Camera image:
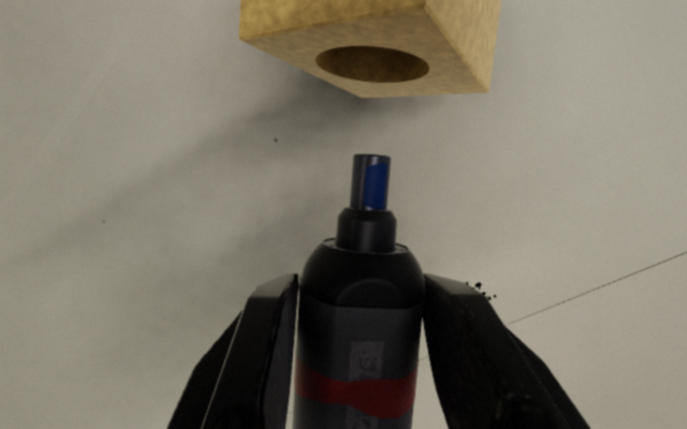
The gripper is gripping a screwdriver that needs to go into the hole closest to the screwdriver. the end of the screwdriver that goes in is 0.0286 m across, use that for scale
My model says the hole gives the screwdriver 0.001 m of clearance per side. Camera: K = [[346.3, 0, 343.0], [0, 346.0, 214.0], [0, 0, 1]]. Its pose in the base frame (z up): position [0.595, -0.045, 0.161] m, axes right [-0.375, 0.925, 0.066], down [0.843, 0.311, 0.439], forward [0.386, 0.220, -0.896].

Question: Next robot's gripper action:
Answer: Move the screwdriver 2 mm to the left and 3 mm away from the viewer. Then slide it straight in.
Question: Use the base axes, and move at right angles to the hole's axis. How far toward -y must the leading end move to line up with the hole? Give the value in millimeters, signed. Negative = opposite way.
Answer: 2
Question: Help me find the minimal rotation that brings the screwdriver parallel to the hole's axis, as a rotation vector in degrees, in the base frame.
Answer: [0, 0, -1]
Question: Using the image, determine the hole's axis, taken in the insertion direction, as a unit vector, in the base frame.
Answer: [-0.91, -0.25, -0.32]
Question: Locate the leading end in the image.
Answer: (372, 155)
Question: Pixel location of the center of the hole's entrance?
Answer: (372, 67)
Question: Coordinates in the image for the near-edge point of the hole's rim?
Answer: (373, 46)
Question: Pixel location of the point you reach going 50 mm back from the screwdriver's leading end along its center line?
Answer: (357, 331)
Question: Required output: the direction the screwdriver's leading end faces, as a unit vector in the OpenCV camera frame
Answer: [0.07, -0.99, -0.12]
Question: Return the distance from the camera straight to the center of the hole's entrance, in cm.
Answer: 10.2 cm
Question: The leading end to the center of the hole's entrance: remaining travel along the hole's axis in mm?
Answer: 24 mm
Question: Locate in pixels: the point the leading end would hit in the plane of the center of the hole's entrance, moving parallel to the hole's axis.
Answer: (381, 64)
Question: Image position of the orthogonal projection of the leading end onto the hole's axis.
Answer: (363, 155)
